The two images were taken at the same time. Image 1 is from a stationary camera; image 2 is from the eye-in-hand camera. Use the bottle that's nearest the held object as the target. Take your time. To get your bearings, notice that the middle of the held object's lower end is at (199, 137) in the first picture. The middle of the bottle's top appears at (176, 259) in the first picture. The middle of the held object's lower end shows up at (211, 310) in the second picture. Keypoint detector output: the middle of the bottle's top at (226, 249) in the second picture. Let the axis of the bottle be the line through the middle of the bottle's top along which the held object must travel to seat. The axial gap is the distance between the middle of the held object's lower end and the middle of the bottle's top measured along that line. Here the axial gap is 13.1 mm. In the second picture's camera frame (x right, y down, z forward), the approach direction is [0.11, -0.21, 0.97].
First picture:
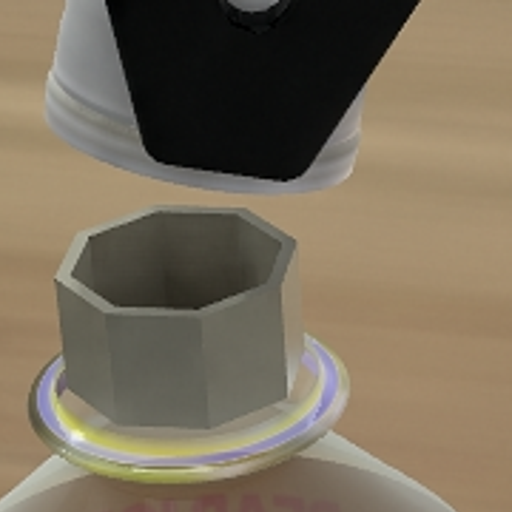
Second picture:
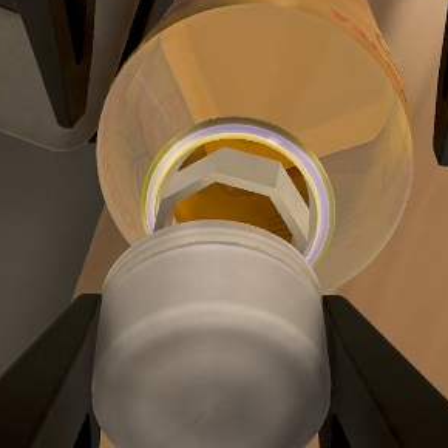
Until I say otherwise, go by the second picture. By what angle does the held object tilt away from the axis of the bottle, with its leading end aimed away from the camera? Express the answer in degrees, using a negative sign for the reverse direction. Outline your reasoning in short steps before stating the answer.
If it were straight, the held object would be seen about 29° from end-on
It's seen about 42° from end-on
Its back end leans 42 - 29 = 13° farther from the camera, so its leading end points closer to the camera
=> -13
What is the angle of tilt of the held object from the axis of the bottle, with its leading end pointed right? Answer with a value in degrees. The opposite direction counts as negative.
-11
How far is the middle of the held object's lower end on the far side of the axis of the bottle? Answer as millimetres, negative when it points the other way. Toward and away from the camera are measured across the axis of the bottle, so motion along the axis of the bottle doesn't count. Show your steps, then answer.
The second picture: leading end at (211, 310), bottle at (226, 249)
The first picture: leading end at (199, 137), bottle at (176, 259)
Let g be the gap along the axis, d the offset away from the second picture's camera, and s the offset to the right in the second picture
s ≈ 0.3 mm
In the second picture it looks 8.3 mm out along the axis: 0.42 g + 0.91 d = 8.3
In the first picture it looks 11.3 mm out along the axis: 0.88 g - 0.12 d + 0.46 s = 11.3
Solving: g = 13.1 mm, d = 3.1 mm
=> +3.1
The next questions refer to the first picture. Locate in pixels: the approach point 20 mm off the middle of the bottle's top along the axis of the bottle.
(160, 71)
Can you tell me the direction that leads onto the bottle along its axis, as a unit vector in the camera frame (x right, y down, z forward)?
[0.04, 0.83, 0.55]
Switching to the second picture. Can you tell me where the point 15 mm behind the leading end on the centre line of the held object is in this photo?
(211, 398)
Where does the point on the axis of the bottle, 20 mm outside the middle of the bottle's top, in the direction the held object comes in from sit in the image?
(207, 314)
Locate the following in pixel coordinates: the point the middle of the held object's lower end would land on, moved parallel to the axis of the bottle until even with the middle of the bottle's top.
(223, 268)
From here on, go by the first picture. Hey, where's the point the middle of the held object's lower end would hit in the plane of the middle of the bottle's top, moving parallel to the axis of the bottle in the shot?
(209, 259)
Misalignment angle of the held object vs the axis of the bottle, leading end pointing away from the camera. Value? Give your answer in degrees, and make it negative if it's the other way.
-8
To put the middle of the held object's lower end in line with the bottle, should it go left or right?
left
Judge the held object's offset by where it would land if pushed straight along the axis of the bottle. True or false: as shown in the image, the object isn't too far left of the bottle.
True
